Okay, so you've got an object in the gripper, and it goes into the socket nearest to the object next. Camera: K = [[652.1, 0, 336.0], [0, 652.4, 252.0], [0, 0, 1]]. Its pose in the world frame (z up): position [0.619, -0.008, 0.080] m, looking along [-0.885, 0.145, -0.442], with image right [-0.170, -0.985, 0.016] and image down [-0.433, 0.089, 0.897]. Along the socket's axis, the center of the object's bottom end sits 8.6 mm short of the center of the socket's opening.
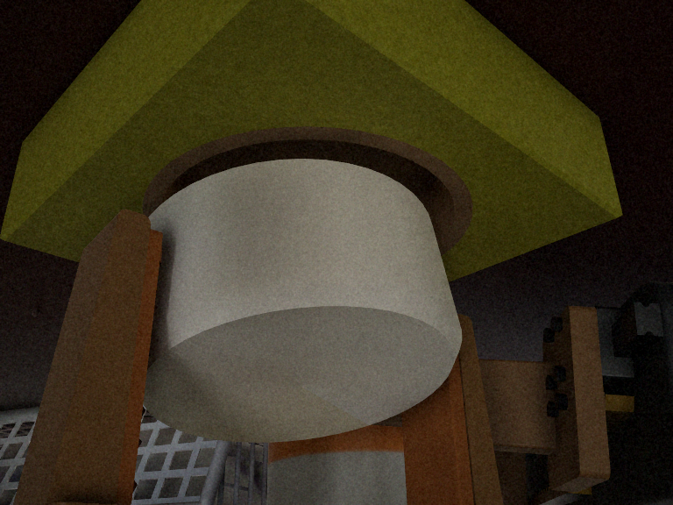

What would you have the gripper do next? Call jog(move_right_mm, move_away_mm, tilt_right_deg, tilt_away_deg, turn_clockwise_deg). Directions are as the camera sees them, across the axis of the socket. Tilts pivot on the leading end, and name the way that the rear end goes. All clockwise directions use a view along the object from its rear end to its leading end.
jog(3.9, 2.5, -6, 9, 0)

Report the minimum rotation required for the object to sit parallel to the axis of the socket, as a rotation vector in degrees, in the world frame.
[-8, -7, 0]

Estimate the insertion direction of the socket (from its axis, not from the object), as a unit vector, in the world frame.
[0.00, 0.00, -1.00]

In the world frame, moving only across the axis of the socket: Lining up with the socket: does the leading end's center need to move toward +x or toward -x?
-x

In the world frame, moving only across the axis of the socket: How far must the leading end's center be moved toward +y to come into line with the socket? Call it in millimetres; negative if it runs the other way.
-3.2

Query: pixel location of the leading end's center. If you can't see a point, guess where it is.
(287, 261)

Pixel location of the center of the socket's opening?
(309, 225)

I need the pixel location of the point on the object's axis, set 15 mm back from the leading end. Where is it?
(295, 338)

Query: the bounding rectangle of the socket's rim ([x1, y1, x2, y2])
[160, 139, 455, 283]

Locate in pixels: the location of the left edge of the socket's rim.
(162, 223)

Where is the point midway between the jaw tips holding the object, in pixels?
(303, 291)

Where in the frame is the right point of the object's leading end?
(431, 250)

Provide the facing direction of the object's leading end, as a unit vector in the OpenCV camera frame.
[-0.13, -0.81, 0.57]

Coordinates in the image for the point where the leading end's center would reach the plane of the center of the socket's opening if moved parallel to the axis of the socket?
(288, 218)

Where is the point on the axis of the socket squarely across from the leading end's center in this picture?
(309, 268)
